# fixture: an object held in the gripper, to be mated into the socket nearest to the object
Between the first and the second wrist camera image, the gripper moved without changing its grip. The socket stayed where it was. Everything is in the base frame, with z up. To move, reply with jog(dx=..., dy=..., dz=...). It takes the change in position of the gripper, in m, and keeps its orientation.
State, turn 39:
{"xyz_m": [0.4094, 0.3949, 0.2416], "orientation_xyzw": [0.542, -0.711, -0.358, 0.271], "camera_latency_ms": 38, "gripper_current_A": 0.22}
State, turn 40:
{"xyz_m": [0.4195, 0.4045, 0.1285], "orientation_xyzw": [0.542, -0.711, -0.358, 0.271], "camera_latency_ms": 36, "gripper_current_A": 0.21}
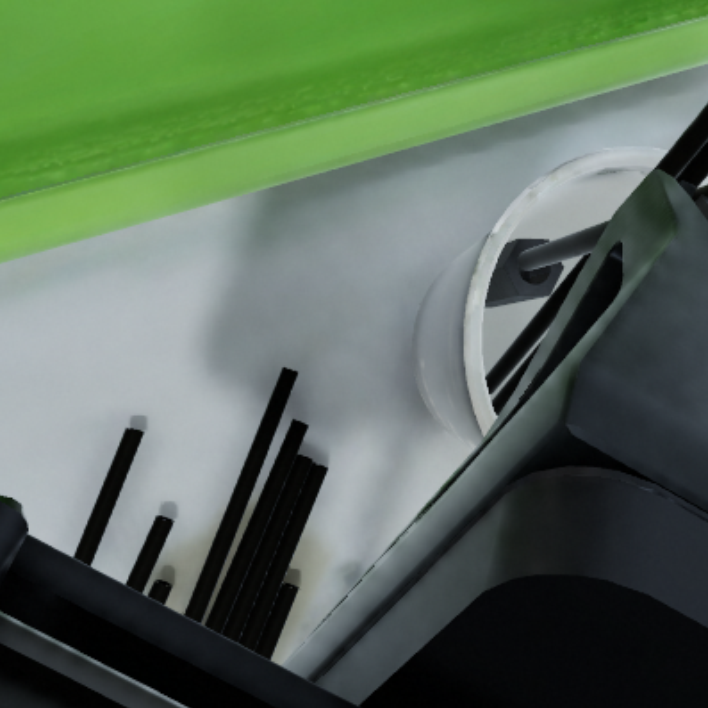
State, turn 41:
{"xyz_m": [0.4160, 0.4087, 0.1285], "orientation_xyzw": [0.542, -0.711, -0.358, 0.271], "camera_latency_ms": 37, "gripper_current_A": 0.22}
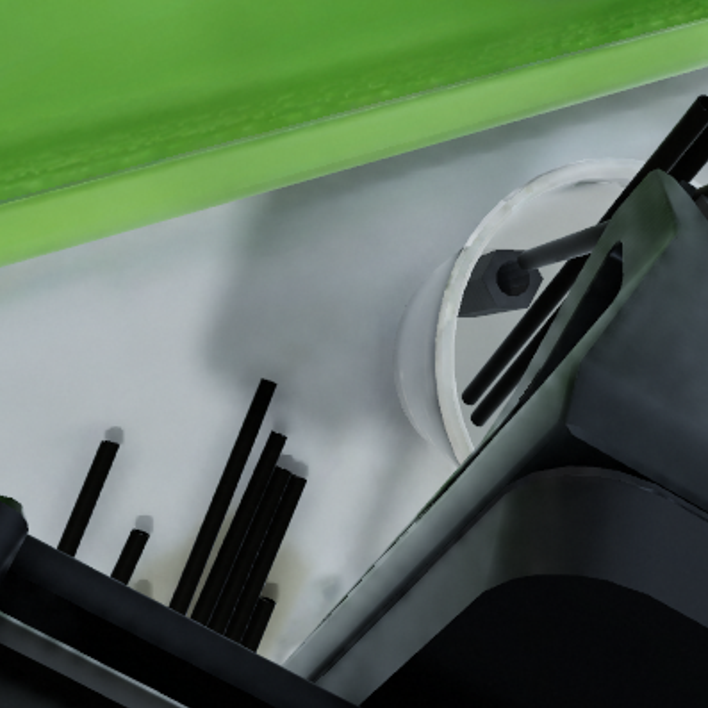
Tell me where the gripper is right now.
[0.4160, 0.4087, 0.1285]
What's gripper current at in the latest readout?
0.22 A
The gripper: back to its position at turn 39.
jog(dx=-0.0066, dy=-0.0138, dz=0.1131)
